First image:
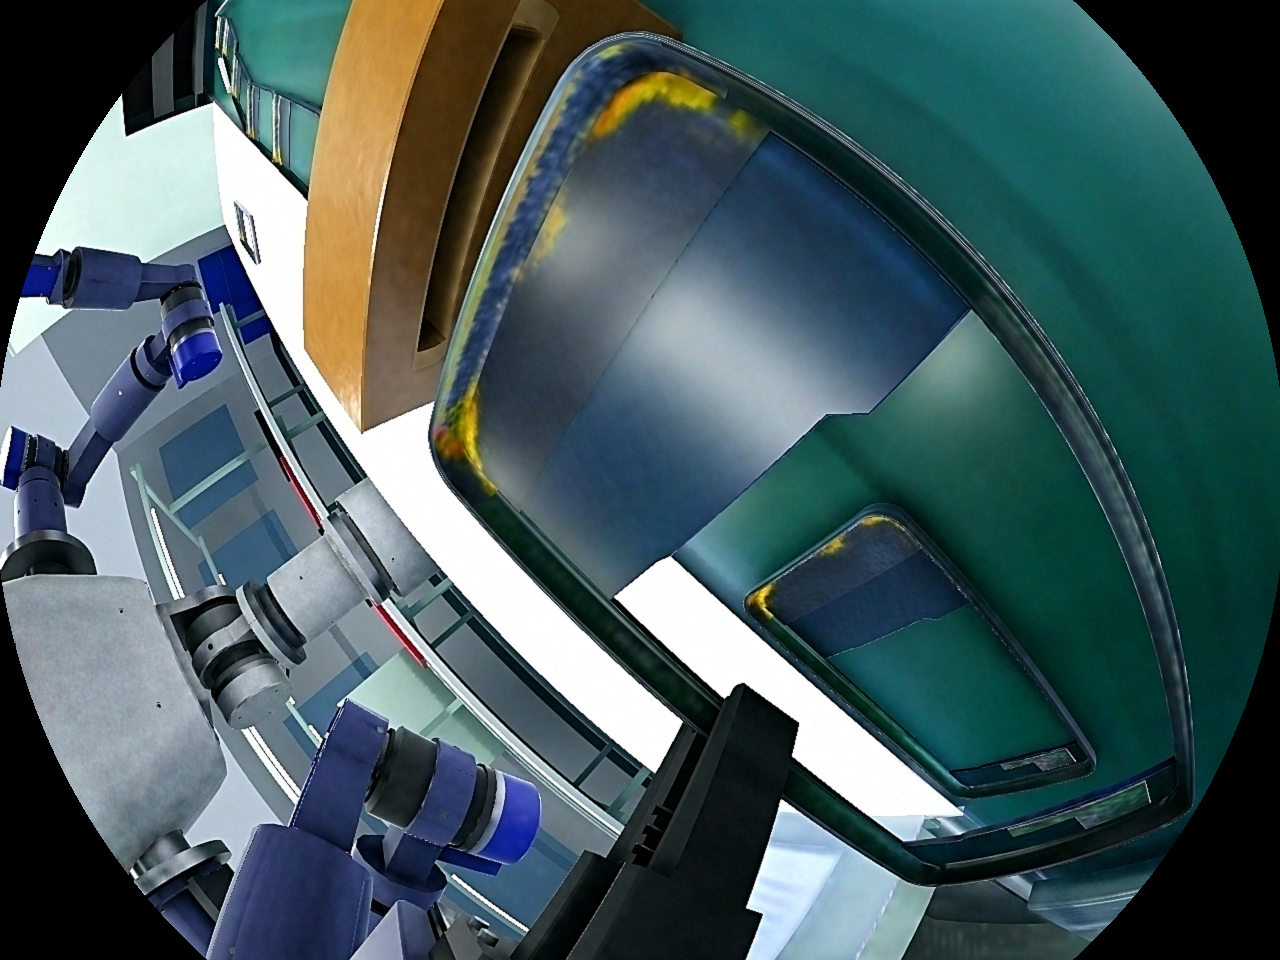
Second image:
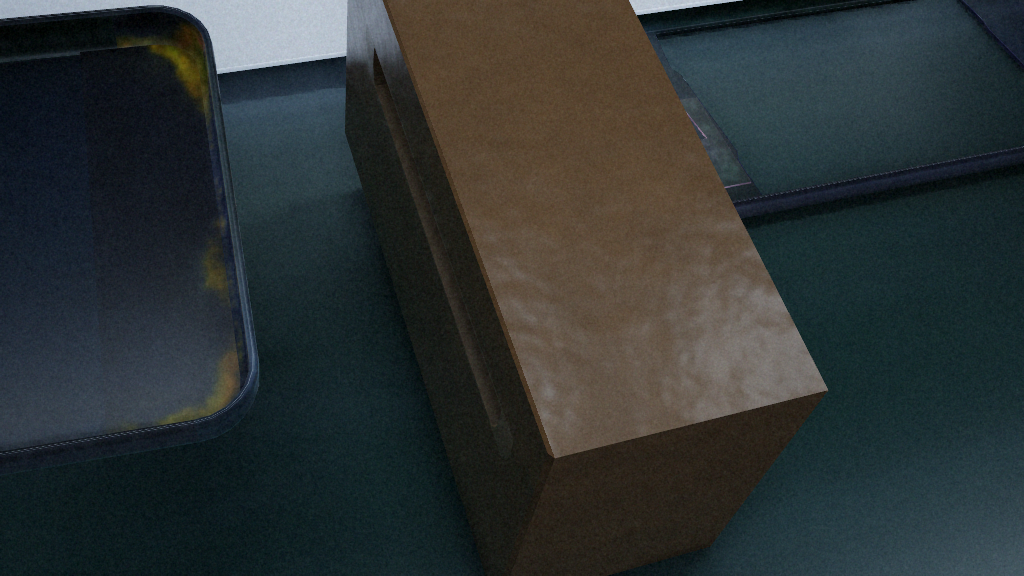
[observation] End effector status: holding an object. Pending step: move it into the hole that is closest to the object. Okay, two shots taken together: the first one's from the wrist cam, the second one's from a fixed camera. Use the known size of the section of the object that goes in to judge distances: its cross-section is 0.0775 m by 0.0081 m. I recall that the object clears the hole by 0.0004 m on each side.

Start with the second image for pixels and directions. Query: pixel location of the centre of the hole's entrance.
[429, 226]
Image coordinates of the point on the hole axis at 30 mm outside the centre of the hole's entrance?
[256, 258]
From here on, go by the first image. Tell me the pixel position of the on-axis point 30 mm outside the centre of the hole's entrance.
[559, 266]
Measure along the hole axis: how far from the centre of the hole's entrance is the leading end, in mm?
32 mm
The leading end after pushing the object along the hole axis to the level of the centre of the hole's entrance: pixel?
[388, 204]
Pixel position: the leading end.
[486, 281]
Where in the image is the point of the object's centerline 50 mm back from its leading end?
[756, 537]
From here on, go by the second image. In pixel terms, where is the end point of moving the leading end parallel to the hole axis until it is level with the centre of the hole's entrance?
[439, 163]
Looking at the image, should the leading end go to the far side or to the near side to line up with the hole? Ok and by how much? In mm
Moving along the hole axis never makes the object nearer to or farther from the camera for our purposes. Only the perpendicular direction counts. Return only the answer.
far side, 15 mm
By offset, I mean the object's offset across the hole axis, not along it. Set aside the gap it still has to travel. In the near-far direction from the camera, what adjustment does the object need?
Move it farther from the camera.
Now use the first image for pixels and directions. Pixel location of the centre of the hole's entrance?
[465, 202]
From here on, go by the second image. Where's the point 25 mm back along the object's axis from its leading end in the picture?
[64, 219]
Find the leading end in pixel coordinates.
[235, 197]
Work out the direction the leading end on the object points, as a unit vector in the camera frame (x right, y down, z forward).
[0.97, -0.15, 0.21]
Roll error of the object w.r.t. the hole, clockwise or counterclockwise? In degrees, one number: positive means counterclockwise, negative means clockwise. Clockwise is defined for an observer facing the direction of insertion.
-1
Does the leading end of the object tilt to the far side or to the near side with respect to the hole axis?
near side
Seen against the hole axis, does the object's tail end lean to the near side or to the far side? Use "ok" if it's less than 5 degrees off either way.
ok
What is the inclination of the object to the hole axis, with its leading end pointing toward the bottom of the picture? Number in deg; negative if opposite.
2
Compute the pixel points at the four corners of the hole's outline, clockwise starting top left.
[374, 45], [501, 409], [494, 435], [372, 78]
